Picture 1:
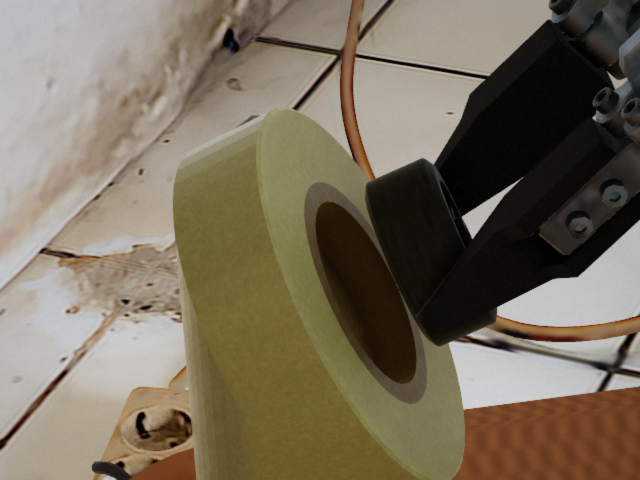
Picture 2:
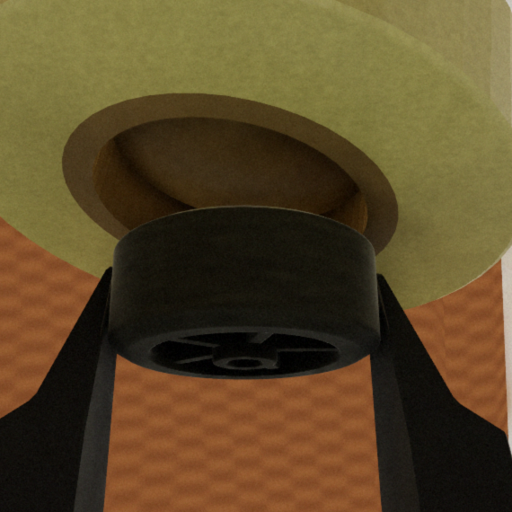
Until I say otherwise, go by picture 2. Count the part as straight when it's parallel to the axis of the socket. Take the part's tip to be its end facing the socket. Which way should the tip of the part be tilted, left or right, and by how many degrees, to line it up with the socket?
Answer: Right, 10 degrees

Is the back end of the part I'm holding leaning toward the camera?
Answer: No.

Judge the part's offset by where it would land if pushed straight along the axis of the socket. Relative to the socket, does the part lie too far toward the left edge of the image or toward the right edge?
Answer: It lies too far toward the right edge.

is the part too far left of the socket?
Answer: no

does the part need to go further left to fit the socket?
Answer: yes

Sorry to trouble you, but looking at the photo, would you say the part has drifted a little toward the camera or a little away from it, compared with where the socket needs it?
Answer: toward

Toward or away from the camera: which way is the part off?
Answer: Toward the camera
